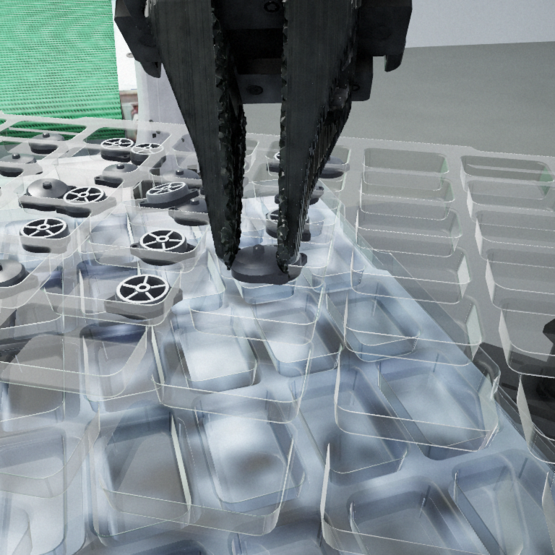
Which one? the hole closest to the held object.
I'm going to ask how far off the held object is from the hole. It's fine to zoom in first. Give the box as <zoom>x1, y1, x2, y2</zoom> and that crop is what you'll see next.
<zoom>110, 140, 400, 430</zoom>
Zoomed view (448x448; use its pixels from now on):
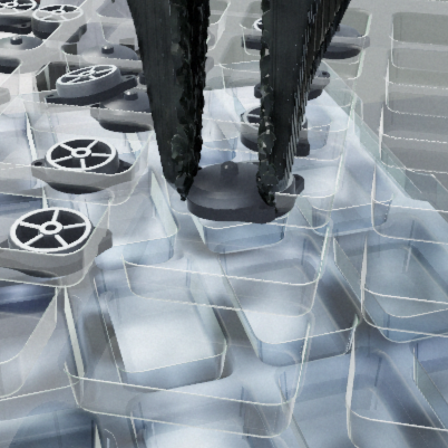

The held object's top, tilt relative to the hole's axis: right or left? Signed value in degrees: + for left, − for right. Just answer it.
3

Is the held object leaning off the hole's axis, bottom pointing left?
no

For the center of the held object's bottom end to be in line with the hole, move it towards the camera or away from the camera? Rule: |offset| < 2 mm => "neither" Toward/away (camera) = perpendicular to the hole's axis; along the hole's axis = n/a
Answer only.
towards

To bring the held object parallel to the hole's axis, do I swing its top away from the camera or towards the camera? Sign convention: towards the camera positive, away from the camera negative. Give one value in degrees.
8
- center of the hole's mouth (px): (227, 236)
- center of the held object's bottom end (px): (231, 202)
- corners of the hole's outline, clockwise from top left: (149, 193), (332, 213), (318, 285), (113, 260)
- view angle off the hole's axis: 55°

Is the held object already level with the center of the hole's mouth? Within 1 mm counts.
no
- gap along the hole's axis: 5.7 mm
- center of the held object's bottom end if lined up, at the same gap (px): (227, 213)
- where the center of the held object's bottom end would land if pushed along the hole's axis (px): (231, 224)
